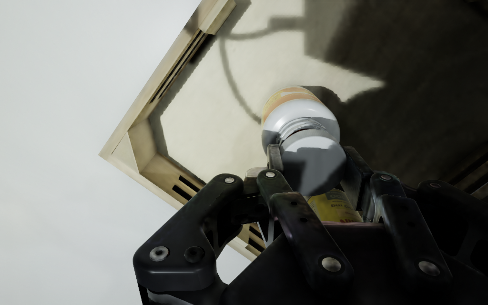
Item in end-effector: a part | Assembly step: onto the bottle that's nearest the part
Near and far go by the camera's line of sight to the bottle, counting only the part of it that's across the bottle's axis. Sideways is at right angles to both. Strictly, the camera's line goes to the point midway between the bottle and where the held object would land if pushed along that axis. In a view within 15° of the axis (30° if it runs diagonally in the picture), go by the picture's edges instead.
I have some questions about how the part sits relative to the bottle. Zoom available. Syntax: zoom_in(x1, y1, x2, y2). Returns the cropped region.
zoom_in(250, 100, 350, 200)
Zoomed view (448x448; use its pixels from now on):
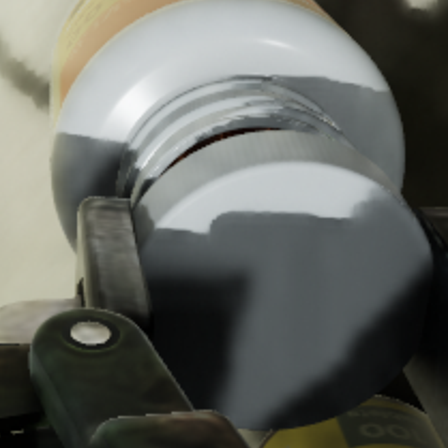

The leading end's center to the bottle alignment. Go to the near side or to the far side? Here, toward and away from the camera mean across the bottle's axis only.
near side

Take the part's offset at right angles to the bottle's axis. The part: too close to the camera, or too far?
Too far

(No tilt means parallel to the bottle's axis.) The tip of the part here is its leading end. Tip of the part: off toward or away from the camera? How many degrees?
Toward, 5°

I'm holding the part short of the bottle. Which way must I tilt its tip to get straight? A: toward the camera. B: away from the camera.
B

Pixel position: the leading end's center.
(263, 266)

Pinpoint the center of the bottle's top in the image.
(251, 233)

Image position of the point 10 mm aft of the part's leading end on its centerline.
(278, 302)

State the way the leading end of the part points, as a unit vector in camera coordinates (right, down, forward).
[0.02, -0.44, 0.90]

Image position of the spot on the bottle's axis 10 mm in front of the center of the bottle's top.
(262, 260)

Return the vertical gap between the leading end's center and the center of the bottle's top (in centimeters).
0.8 cm

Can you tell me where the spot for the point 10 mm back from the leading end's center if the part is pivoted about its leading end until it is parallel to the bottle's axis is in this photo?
(276, 296)

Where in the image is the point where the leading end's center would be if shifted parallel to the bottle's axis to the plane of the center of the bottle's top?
(254, 243)

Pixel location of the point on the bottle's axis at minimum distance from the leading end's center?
(260, 255)

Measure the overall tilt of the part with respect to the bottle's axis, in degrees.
5 degrees
